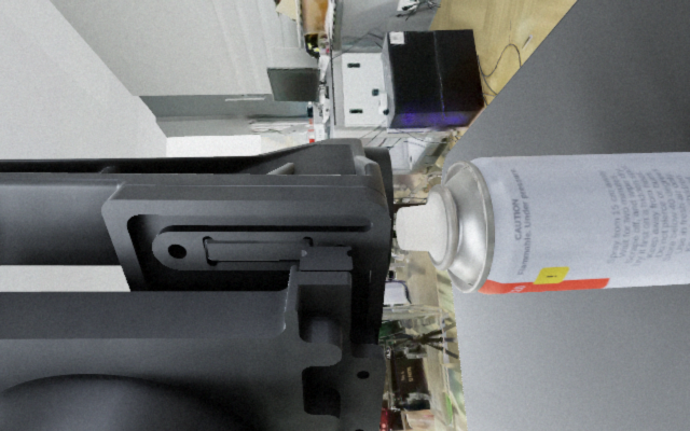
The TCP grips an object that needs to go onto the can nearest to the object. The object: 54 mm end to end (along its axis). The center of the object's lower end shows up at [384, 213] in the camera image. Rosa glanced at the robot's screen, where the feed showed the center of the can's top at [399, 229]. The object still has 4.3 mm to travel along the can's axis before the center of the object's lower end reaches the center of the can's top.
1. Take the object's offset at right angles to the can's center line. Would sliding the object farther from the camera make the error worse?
Yes
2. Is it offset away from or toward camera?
Away
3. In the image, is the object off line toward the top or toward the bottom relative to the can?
Toward the top
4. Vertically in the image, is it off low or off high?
High
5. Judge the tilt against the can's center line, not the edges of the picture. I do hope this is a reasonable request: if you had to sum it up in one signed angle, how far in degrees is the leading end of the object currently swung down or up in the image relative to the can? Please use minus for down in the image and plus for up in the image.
-3°
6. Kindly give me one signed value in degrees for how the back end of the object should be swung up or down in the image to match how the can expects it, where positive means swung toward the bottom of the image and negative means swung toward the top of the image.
+3°
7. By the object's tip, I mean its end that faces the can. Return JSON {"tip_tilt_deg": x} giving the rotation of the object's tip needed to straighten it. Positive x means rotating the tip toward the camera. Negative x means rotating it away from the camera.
{"tip_tilt_deg": -3}
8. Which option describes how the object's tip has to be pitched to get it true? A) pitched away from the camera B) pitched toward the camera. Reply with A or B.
A
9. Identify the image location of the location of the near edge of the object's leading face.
[393, 211]
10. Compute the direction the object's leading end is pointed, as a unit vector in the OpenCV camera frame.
[1.00, 0.01, 0.02]
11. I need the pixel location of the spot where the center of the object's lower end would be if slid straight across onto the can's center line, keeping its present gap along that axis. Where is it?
[388, 229]
